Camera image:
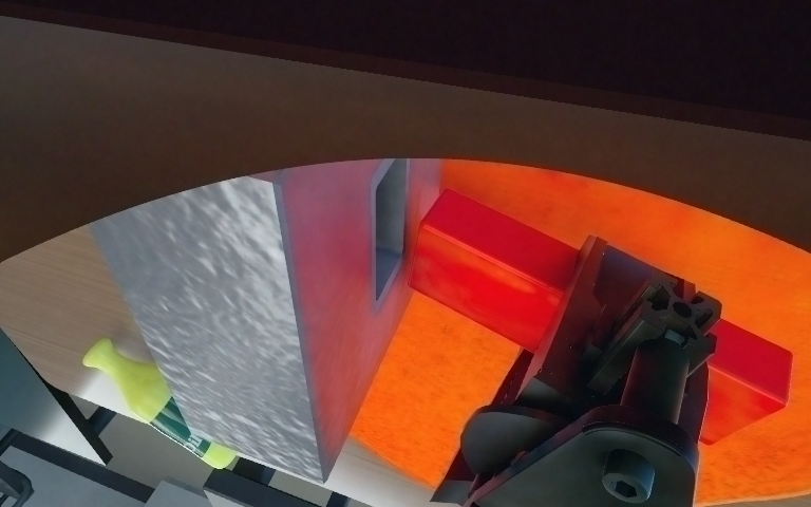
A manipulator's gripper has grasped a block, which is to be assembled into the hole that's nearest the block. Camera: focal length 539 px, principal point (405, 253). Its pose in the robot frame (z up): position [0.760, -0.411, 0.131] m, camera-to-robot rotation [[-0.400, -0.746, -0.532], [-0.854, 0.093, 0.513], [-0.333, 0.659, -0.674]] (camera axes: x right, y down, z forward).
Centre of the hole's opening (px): (391, 225)
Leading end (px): (424, 238)
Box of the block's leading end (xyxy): [405, 184, 445, 287]
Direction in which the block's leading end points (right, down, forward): [-0.87, -0.45, 0.20]
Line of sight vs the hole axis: 75°
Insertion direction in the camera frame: [-0.94, -0.26, 0.22]
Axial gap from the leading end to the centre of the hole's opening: 3.8 mm
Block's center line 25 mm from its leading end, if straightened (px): (517, 263)
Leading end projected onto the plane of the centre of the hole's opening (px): (410, 234)
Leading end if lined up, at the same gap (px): (407, 229)
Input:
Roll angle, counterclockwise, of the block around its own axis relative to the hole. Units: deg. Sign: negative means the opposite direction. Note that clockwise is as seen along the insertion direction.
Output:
+8
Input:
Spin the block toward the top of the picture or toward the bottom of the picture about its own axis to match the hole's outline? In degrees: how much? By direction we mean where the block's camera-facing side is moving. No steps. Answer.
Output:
8° up
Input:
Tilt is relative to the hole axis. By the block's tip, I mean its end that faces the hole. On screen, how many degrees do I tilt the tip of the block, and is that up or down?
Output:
12°, down
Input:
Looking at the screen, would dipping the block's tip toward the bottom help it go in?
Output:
Yes
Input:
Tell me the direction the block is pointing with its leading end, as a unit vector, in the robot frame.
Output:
[0.58, 0.80, -0.14]
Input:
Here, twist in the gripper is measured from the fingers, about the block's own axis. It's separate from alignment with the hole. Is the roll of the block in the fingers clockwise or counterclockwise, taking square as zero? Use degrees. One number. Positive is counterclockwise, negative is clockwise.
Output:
+8
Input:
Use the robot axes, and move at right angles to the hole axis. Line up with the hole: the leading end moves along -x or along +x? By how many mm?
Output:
14.6 mm +x
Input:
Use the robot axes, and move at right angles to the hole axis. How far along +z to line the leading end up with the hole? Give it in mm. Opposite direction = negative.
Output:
+15.3
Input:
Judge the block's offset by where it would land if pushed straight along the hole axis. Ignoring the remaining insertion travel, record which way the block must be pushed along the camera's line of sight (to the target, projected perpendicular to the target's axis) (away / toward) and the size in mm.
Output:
Toward, 22.4 mm
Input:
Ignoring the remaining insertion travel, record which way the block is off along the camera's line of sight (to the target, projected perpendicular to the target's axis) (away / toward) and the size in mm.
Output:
Away, 22.4 mm
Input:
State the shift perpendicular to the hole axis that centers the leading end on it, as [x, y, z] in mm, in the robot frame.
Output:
[14.6, -7.4, 15.3]
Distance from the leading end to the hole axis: 22.4 mm
